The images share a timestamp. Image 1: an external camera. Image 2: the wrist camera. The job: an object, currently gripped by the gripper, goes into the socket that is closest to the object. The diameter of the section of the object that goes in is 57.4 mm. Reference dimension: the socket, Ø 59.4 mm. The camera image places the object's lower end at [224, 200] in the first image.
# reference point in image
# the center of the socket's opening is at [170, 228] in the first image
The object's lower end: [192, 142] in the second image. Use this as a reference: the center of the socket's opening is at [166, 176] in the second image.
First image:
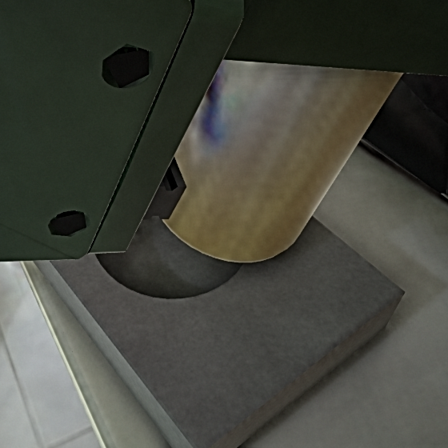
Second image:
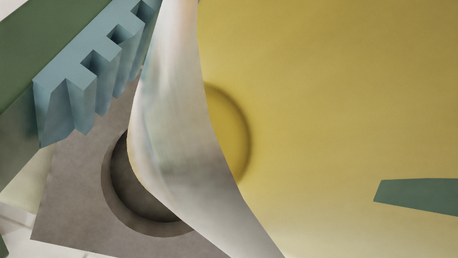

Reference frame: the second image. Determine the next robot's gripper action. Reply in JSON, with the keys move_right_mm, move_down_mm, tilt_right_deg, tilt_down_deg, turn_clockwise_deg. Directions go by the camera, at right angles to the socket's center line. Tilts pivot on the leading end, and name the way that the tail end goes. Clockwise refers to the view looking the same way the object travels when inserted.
{"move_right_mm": -12.1, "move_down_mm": 16.9, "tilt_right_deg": -11, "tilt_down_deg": 9, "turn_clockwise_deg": 0}
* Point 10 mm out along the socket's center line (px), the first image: [169, 212]
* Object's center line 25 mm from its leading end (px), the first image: [247, 153]
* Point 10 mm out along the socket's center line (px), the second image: [165, 181]
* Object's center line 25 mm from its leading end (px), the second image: [207, 138]
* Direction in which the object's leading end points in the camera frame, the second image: [-0.33, 0.10, 0.94]
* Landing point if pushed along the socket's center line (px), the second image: [191, 140]
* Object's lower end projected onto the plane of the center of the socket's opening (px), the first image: [222, 214]

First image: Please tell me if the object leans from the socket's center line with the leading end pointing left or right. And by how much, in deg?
14.2° left

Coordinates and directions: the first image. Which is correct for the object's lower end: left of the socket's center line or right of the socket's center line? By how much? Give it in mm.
19.2 mm right

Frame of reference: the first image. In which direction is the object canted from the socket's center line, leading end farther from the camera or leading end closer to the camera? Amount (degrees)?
2.2° closer

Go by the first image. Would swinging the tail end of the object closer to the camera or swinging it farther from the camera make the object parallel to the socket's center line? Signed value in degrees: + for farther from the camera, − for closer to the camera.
-2.2
